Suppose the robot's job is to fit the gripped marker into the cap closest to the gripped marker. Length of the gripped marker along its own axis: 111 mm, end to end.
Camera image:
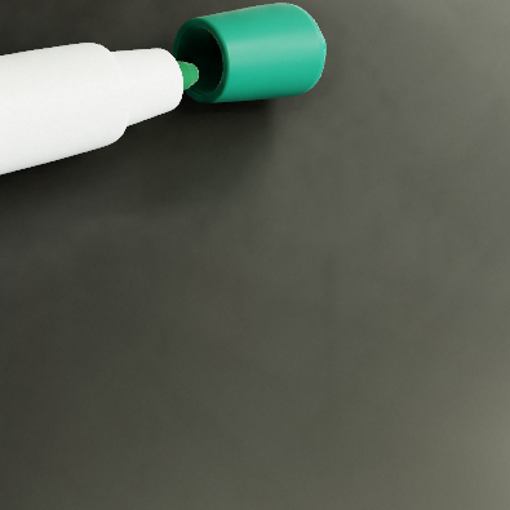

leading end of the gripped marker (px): [193, 72]
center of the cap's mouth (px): [198, 60]
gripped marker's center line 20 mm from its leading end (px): [103, 92]
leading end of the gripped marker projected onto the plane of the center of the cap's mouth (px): [208, 70]
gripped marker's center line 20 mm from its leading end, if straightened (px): [97, 85]
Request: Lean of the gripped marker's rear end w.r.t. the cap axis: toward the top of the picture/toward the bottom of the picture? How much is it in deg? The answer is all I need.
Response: 3 degrees down
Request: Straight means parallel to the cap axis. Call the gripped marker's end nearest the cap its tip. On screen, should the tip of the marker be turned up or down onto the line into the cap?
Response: down
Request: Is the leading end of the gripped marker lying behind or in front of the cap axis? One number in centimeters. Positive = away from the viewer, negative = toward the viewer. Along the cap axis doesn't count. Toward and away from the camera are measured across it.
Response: -0.3
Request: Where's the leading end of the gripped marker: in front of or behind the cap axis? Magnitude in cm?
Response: 0.3 cm in front
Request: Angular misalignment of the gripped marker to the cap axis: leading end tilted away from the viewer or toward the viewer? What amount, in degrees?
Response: 4 degrees away
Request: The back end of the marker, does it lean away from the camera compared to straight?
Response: No
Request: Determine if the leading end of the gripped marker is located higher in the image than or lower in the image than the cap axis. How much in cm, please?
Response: 0.2 cm lower
